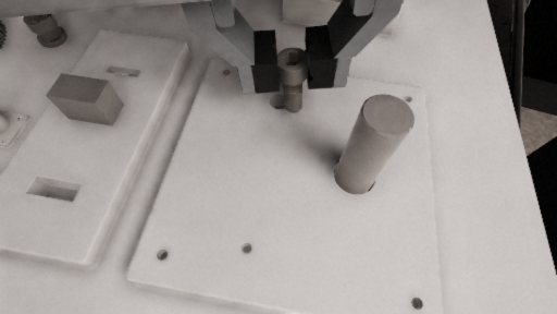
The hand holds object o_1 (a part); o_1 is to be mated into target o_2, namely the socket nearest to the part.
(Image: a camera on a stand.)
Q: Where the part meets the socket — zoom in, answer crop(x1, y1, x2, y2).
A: crop(250, 50, 360, 160)
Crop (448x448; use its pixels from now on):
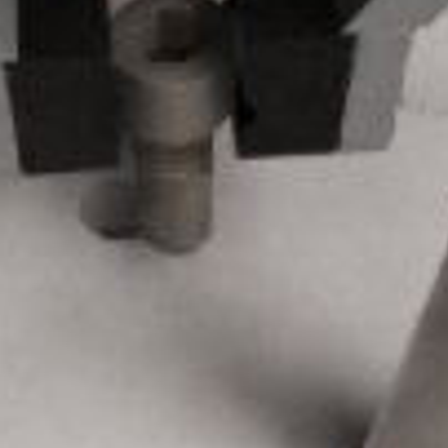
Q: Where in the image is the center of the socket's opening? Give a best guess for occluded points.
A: (116, 209)
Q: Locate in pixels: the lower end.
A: (174, 228)
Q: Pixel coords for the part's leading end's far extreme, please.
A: (176, 200)
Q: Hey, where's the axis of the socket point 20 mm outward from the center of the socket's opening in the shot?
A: (121, 83)
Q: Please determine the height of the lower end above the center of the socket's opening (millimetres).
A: 3 mm
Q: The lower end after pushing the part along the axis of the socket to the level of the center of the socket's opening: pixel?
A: (173, 244)
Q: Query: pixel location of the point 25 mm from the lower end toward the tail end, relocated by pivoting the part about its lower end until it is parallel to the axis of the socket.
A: (191, 62)
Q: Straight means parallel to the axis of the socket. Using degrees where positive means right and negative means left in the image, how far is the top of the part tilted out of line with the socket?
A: -4.2°
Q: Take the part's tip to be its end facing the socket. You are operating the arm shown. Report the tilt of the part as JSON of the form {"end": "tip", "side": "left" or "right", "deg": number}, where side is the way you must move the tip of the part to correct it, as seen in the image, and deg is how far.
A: {"end": "tip", "side": "left", "deg": 4.2}
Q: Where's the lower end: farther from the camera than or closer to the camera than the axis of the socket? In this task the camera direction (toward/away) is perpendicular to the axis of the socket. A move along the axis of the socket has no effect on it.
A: closer
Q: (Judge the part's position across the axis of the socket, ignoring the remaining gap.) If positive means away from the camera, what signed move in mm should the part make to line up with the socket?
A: +5 mm
